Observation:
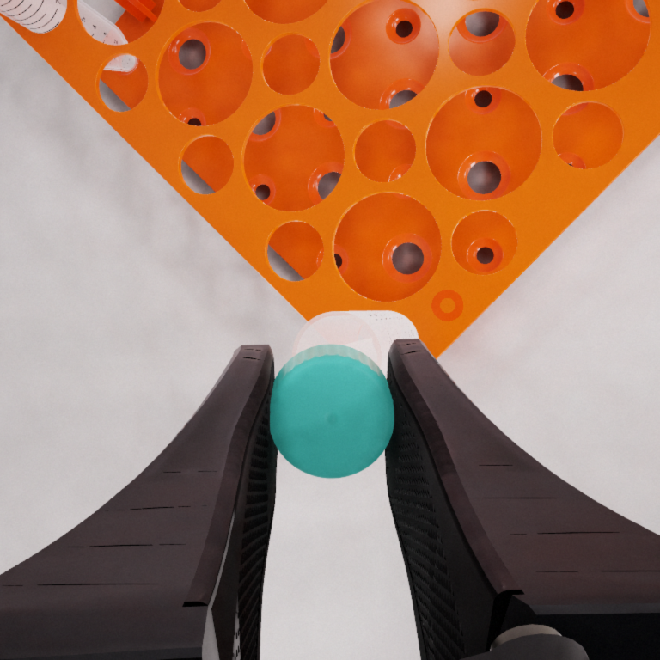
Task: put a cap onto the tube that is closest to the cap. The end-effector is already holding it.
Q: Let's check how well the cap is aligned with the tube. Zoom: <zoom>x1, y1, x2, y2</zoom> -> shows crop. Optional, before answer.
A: <zoom>140, 270, 470, 600</zoom>
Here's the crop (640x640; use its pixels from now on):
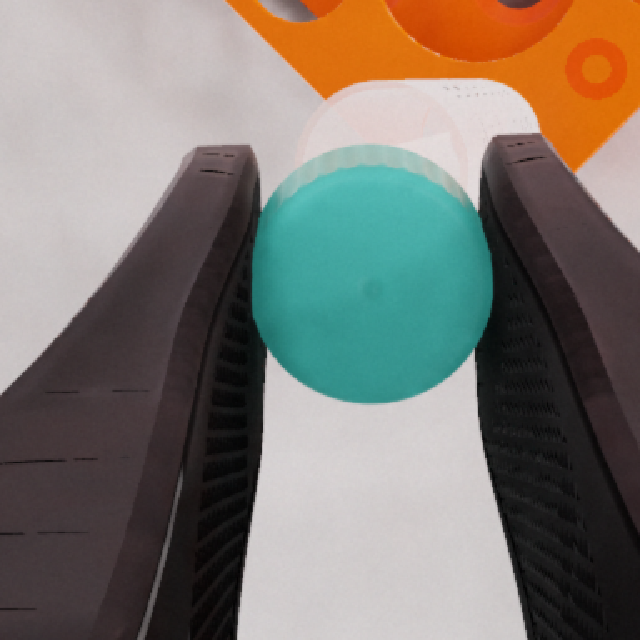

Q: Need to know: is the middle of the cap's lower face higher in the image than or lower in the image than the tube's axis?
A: Lower

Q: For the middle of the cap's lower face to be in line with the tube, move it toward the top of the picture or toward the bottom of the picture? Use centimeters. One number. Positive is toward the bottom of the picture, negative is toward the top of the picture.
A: -0.8

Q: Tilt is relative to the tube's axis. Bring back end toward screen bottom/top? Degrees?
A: Toward screen top, 4°

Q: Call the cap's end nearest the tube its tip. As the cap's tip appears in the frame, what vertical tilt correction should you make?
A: Tip tilted down

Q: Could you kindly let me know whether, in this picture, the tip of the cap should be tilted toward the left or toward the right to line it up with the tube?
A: The tip should be tilted toward the right.
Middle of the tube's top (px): [380, 169]
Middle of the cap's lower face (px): [369, 260]
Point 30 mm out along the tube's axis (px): [287, 203]
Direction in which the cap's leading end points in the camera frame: [-0.02, -0.11, 0.99]
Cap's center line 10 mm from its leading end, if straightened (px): [341, 278]
